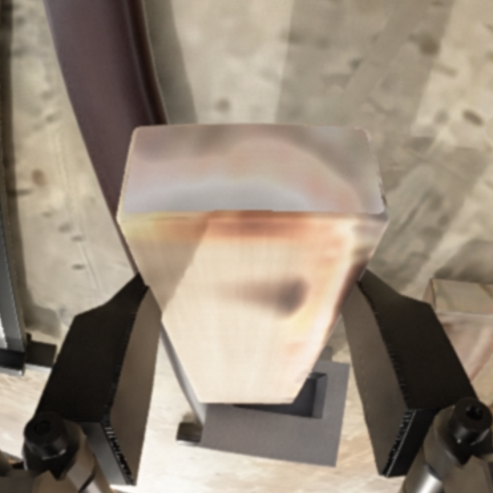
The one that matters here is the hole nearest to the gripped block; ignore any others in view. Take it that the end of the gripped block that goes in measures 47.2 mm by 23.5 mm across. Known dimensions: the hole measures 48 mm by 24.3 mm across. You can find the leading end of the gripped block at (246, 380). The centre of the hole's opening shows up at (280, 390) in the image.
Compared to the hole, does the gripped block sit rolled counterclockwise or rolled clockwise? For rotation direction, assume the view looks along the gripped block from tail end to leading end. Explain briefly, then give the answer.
Across its leading end, its midline runs from (199, 380) to (292, 380)
Matched to the hole, that would run from (200, 373) to (292, 387)
So it's rolled about 9° counterclockwise
Answer: counterclockwise

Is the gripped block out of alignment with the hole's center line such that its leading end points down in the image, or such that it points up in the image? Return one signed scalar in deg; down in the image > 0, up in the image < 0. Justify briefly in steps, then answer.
Leading end at (246, 380)
50 mm back along its center line: (247, 350)
If it were straight, that would be at (245, 372)
The difference has a component of 21.6 px up in the image
At about 2.51 px/mm, that's 21.6 / 2.51 = 8.6 mm
Its tail end leans asin(8.6 / 50) = 10° that way, so its leading end points down in the image
Answer: 10

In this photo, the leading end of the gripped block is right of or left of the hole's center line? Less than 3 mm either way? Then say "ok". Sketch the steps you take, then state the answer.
Leading end at (246, 380), hole at (280, 390)
Gap along the axis ≈ 6.2 mm
Pushed straight in, it lands at (246, 381)
Its miss has a component of 34.1 px left
Scale that way ≈ 1.92 px/mm
Offset = 34.1 / 1.92 = 17.8 mm
Answer: left

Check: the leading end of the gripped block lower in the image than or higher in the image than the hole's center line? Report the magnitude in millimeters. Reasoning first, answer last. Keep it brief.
Leading end at (246, 380), hole at (280, 390)
Gap along the axis ≈ 6.2 mm
Pushed straight in, it lands at (246, 381)
Its miss has a component of 9.2 px up in the image
Scale that way ≈ 1.91 px/mm
Offset = 9.2 / 1.91 = 4.8 mm
Answer: higher, 4.8 mm

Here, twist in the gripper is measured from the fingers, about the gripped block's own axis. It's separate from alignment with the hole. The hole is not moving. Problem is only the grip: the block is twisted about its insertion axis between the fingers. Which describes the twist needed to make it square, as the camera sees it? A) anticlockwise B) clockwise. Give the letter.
A

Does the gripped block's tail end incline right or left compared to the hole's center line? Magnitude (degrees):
right, 1°

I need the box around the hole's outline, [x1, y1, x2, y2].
[231, 360, 328, 419]

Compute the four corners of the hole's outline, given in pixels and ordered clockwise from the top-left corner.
(238, 360), (328, 373), (321, 419), (231, 406)

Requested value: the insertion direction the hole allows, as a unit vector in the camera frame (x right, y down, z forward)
[0.07, 0.22, 0.97]

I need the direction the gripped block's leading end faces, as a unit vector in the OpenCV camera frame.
[0.06, 0.39, 0.92]
